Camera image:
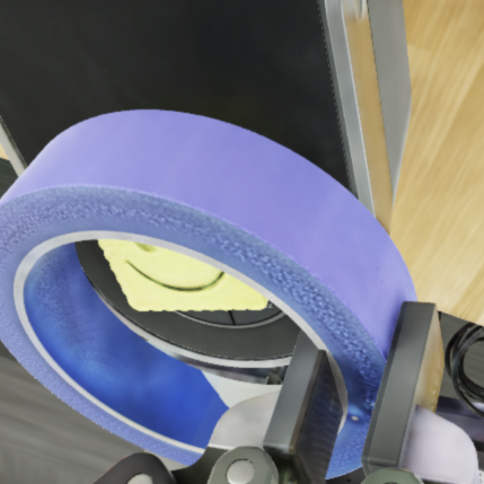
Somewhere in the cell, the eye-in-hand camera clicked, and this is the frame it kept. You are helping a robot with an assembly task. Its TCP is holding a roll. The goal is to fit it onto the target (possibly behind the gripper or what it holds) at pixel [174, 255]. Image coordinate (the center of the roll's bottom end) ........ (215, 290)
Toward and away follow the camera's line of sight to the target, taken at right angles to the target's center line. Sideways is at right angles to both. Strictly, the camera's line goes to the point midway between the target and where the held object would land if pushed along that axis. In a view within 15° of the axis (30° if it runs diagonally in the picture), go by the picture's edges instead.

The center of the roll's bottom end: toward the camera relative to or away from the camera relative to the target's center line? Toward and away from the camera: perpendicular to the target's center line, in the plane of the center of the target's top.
toward
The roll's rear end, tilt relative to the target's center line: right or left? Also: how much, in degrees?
left, 3°
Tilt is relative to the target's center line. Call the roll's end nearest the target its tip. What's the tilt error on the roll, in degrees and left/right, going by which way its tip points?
3° right
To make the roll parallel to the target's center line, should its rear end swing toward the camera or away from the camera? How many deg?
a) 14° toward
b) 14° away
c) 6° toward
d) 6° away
c
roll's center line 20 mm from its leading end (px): (184, 351)
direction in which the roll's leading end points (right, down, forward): [0.30, -0.74, 0.60]
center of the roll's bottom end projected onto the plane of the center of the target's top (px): (250, 204)
